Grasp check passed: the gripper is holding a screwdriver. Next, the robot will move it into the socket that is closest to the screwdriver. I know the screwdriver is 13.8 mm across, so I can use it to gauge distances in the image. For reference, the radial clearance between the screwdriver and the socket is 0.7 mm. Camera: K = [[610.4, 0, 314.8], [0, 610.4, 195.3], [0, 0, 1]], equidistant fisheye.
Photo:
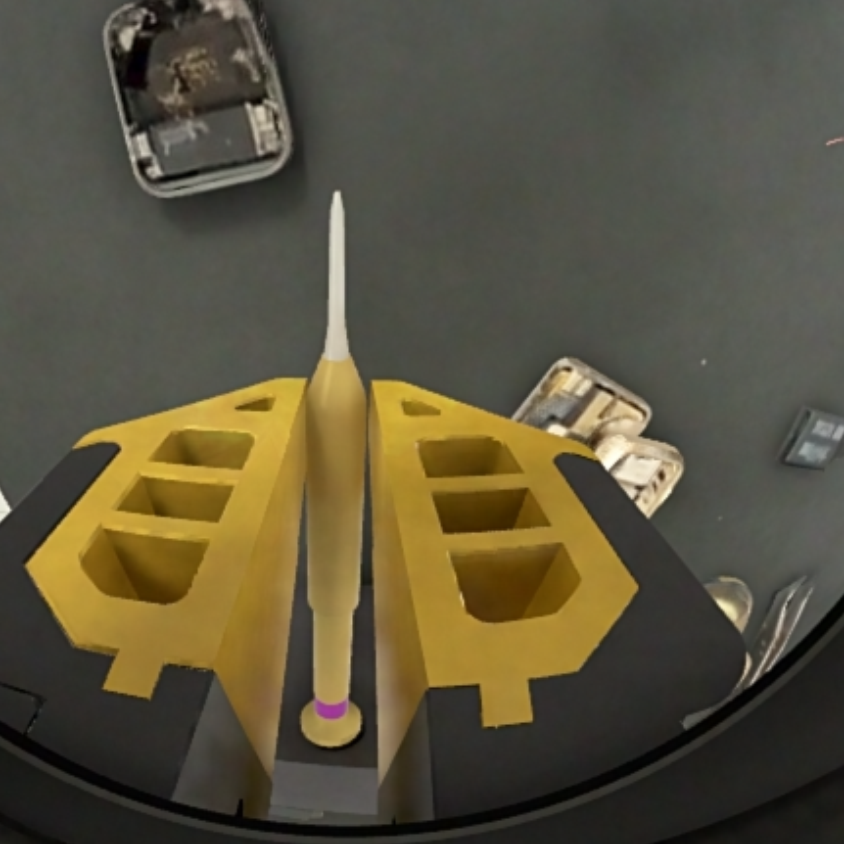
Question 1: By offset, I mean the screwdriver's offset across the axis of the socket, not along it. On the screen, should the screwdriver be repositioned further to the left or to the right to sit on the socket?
It should be repositioned further to the right.
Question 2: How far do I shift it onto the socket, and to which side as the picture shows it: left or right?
1 mm to the right
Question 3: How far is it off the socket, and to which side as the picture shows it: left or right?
1 mm to the left
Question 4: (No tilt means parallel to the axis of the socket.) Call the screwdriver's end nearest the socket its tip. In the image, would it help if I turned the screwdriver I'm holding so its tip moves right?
Yes
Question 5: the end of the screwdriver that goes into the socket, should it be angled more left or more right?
right
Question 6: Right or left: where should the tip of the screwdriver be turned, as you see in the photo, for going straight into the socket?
right
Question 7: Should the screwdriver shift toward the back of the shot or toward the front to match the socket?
Toward the back
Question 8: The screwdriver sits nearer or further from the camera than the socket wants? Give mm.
Nearer, 4 mm.
